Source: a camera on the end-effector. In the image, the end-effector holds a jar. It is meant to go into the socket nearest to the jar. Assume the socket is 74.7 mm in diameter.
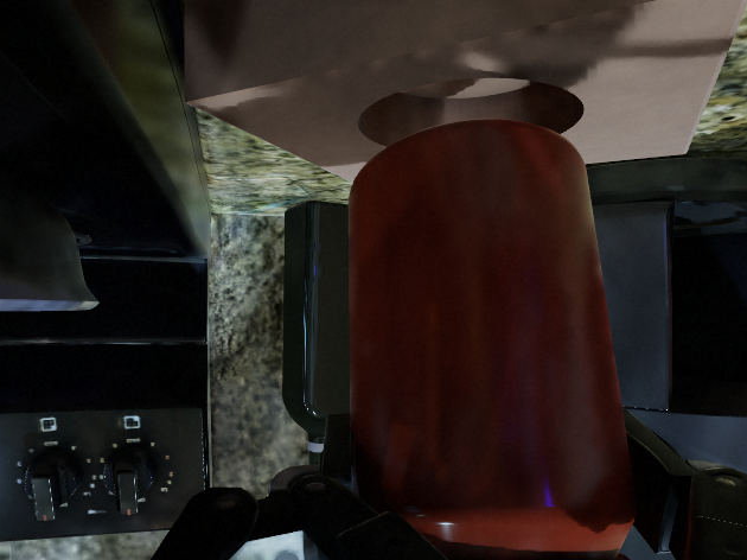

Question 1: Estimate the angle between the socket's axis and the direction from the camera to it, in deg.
72°
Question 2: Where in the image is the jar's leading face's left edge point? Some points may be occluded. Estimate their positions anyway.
[354, 199]
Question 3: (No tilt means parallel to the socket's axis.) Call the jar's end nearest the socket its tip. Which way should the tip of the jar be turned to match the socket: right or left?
Right
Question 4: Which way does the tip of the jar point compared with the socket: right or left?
Left
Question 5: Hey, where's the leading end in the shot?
[461, 187]
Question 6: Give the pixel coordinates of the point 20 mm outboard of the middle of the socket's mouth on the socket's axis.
[463, 182]
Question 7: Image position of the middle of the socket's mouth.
[465, 124]
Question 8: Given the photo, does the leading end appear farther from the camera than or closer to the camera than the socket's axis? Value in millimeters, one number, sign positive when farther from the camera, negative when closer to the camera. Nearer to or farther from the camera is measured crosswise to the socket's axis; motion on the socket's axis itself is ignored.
-17.7
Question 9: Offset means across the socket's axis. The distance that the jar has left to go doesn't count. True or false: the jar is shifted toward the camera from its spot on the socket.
True
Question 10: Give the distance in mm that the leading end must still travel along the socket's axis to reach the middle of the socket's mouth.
25.6 mm
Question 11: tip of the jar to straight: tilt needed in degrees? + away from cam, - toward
-19°
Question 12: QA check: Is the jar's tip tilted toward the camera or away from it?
The tip is tilted 19° away from the camera.
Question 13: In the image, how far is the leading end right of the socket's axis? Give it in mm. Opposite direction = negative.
-0.8
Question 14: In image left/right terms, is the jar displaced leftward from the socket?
Yes
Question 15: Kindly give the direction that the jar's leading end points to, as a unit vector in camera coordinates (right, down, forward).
[0.00, -0.96, 0.28]
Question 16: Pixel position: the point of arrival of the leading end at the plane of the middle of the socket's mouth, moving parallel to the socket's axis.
[463, 105]
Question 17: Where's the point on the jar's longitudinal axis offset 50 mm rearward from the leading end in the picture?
[472, 338]
